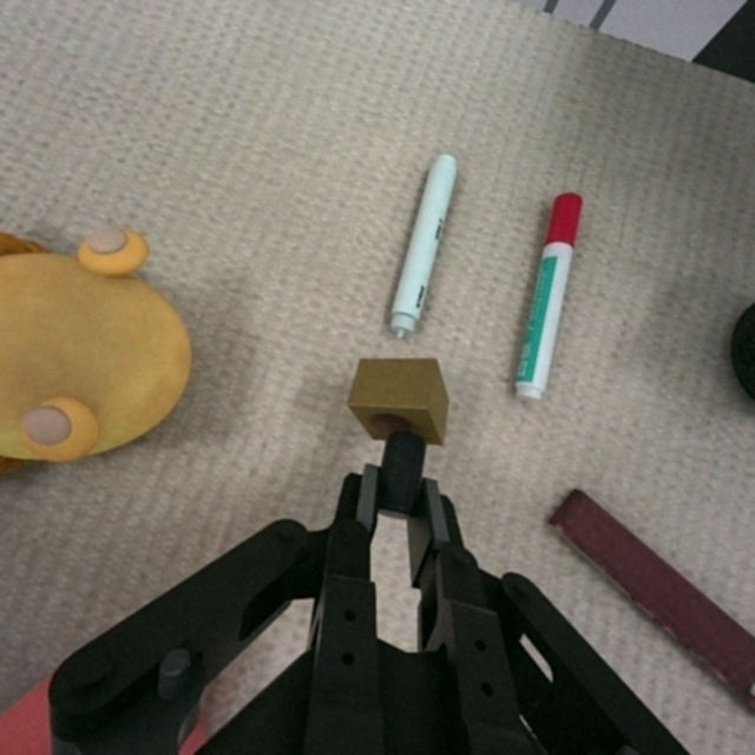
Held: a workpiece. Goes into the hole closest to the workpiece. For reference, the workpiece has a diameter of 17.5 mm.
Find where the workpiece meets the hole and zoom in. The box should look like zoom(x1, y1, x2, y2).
zoom(320, 400, 470, 550)
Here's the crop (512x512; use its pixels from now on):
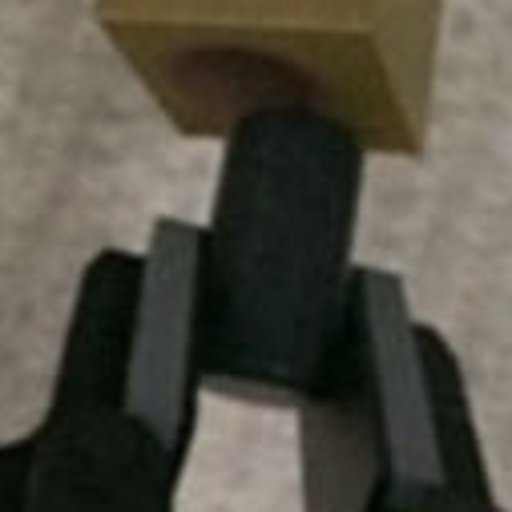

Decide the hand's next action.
Shift the workpiece 7.7 mm left and 4.8 mm towards the camera. Then guide it straight in.
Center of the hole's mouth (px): [245, 82]
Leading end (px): [297, 134]
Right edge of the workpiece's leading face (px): [366, 147]
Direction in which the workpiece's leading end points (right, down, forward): [0.20, -0.85, 0.50]
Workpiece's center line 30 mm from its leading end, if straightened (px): [252, 377]
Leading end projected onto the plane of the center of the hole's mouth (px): [302, 109]
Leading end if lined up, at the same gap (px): [239, 106]
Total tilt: 0.9 degrees
